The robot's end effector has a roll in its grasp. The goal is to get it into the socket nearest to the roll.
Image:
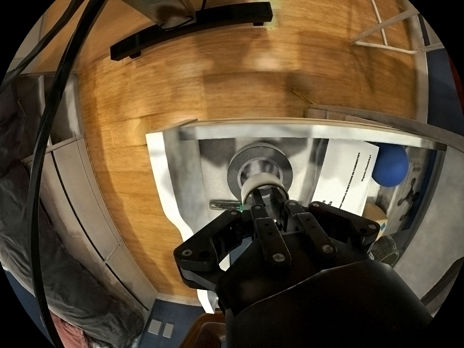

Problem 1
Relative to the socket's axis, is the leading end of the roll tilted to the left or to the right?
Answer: left
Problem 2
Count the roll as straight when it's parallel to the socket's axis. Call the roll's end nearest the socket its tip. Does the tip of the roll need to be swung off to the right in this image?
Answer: Yes.
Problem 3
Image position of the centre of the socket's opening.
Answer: (260,178)
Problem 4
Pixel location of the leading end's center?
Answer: (262,192)
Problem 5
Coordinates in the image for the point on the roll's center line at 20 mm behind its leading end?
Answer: (266,202)
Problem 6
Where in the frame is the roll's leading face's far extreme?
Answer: (264,209)
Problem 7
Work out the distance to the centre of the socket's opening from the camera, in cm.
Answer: 20.7 cm
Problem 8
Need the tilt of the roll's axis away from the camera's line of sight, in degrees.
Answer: 31 degrees
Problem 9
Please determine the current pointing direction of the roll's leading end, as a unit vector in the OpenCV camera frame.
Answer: [-0.02, -0.39, 0.92]
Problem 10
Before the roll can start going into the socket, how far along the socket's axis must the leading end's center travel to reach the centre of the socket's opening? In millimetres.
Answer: Can't tell exactly from this far: probably 27 to 49 mm. A closer look would help.
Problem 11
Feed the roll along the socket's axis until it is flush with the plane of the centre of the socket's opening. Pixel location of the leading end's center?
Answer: (260,179)
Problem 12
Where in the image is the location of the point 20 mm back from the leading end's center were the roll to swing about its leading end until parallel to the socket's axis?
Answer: (263,202)
